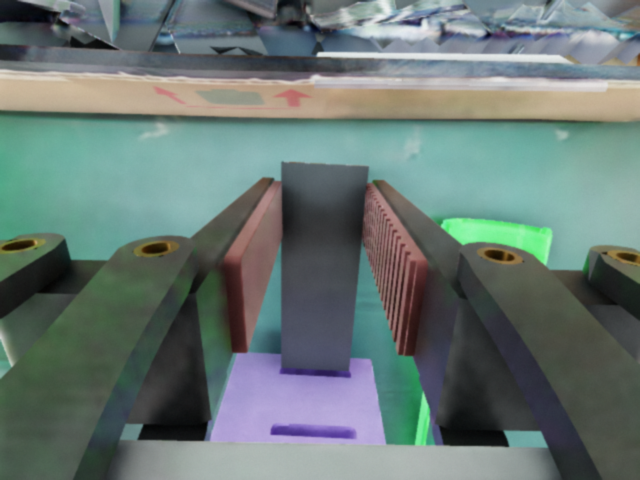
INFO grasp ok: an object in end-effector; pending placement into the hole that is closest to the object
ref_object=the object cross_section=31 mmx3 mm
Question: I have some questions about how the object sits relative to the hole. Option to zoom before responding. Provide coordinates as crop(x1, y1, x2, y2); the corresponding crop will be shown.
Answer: crop(200, 140, 480, 420)
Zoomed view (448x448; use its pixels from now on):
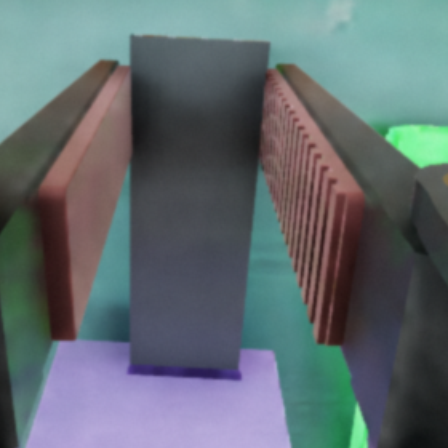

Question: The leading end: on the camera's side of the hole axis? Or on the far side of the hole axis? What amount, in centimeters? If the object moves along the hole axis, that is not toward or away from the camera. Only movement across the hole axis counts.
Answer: camera's side, 0.02 cm

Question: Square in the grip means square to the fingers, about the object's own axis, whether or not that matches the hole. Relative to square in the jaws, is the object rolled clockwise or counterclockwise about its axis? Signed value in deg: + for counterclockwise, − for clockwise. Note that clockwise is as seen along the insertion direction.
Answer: -1

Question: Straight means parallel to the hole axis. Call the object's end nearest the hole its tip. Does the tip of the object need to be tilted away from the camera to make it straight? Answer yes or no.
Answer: yes

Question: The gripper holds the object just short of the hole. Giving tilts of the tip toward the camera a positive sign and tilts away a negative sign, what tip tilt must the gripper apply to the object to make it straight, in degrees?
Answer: -2°
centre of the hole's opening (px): [184, 370]
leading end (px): [184, 363]
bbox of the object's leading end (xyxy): [130, 357, 238, 369]
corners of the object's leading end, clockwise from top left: [131, 357], [237, 362], [238, 369], [130, 364]
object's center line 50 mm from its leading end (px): [191, 209]
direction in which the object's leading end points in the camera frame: [-0.04, 0.92, 0.38]
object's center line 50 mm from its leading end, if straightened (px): [196, 213]
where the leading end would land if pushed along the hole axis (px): [183, 371]
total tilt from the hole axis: 3°
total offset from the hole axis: 0.03 cm
